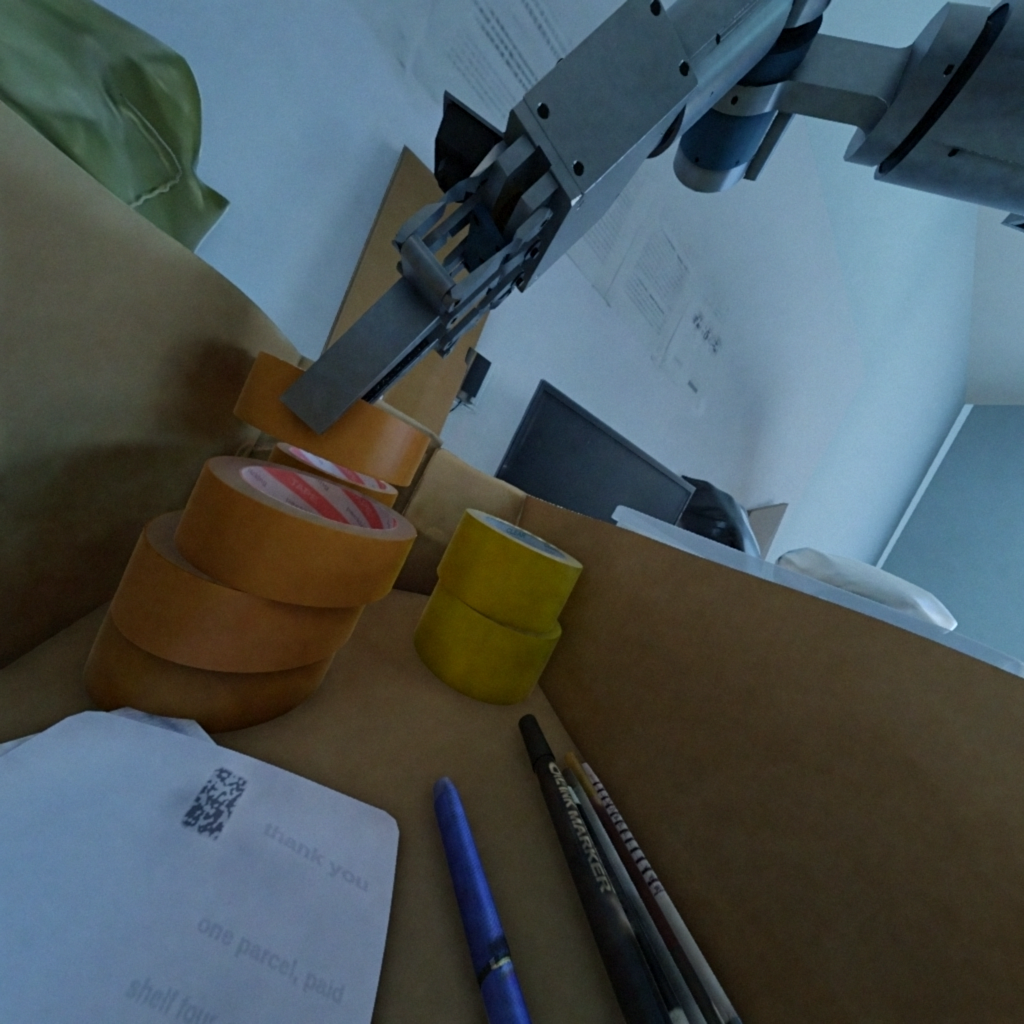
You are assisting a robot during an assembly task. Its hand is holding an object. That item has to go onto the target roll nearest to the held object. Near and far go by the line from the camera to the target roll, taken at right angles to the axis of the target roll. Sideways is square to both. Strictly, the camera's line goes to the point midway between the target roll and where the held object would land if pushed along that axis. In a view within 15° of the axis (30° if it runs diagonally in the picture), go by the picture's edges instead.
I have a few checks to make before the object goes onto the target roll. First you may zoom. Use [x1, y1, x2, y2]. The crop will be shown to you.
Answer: [130, 270, 550, 690]
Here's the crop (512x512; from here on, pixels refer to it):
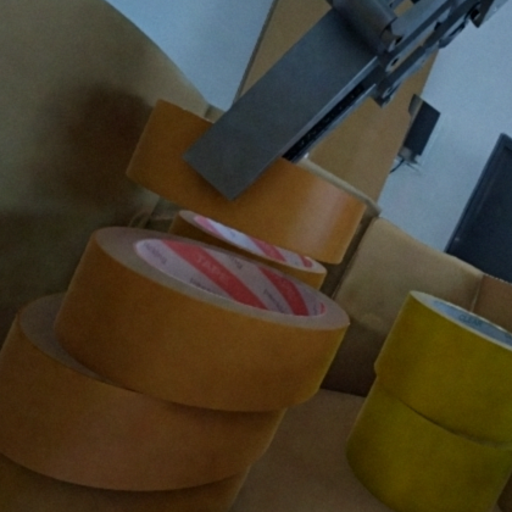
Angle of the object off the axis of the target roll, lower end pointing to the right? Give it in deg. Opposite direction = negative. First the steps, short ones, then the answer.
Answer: Lower end at (247, 221)
30 mm back along its center line: (271, 169)
If it were straight, that would be at (271, 169)
The difference has a component of 0.1 px to the right
At about 2.23 px/mm, that's 0.1 / 2.23 = 0.0 mm
Its upper end leans asin(0.0 / 30) = 0° that way
Final answer: 0
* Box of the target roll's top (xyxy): [91, 225, 350, 330]
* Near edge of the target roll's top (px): (230, 311)
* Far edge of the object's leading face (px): (252, 214)
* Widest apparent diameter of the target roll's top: 273 px
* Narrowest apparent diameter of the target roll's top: 57 px
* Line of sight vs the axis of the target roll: 77 degrees
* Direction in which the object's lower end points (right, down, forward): [-0.44, 0.90, 0.05]
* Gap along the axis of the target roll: 18.8 mm
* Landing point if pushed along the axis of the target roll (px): (232, 254)
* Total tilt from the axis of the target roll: 0 degrees
